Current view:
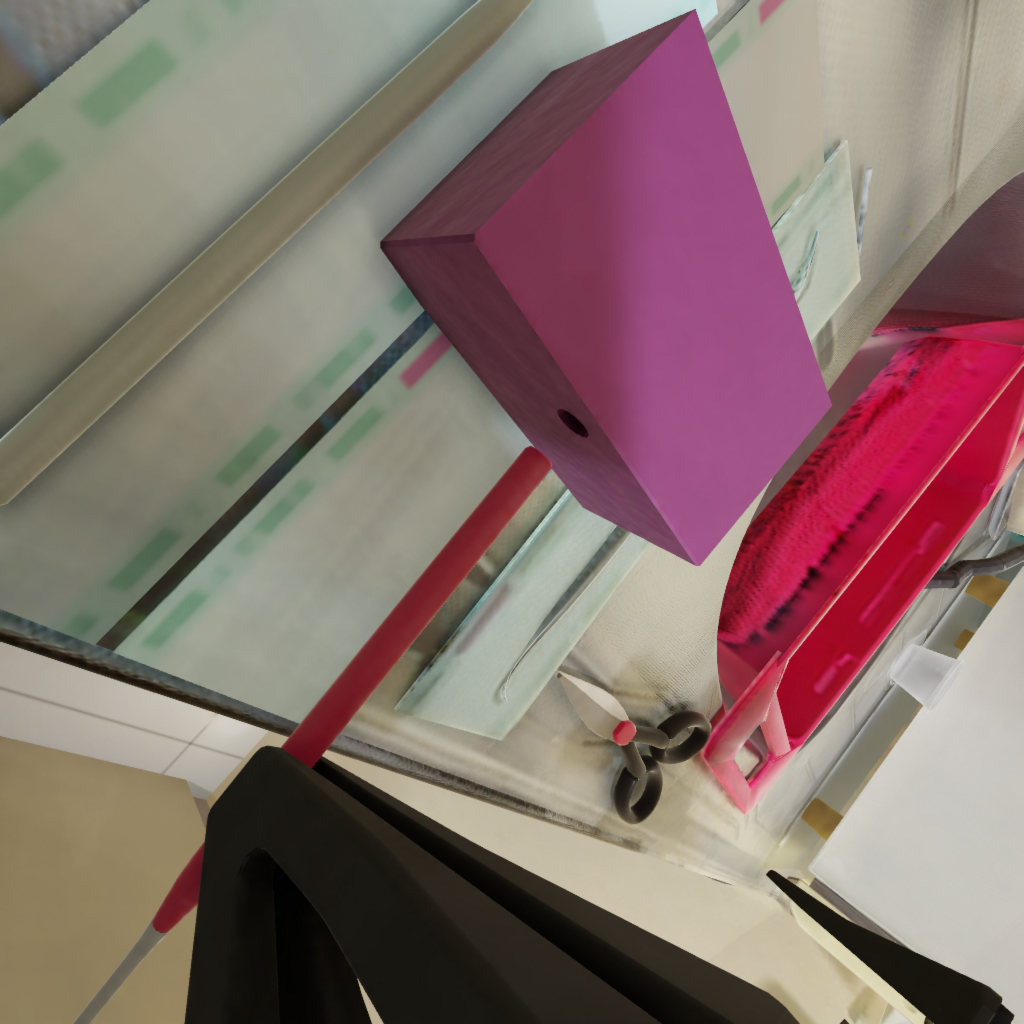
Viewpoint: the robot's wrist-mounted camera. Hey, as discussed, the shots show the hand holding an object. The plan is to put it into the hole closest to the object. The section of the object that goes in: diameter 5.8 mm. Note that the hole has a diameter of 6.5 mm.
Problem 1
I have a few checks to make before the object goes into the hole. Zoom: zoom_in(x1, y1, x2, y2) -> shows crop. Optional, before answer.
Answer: zoom_in(460, 370, 670, 580)
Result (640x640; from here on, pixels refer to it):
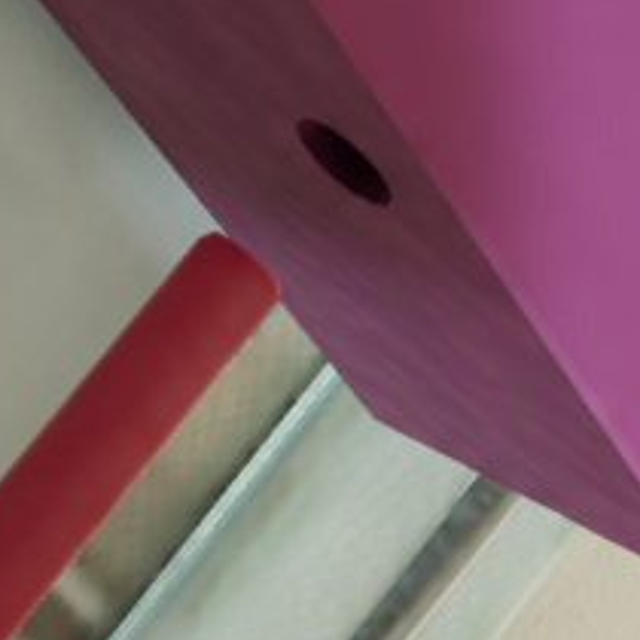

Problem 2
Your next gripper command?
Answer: Swing the object's back end 3° left and 7° towards the camera, pivoting on its leading end. Move the object 3.1 mm towards the camera. Then guide it straight in.

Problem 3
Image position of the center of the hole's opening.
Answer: (343, 162)

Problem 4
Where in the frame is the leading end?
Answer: (248, 258)

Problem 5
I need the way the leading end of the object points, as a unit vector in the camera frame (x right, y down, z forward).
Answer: [0.63, -0.78, 0.00]

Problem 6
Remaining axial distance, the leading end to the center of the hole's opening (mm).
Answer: 6.4 mm

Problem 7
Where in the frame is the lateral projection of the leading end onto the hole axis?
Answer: (262, 252)

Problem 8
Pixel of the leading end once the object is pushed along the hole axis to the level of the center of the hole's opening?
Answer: (326, 171)
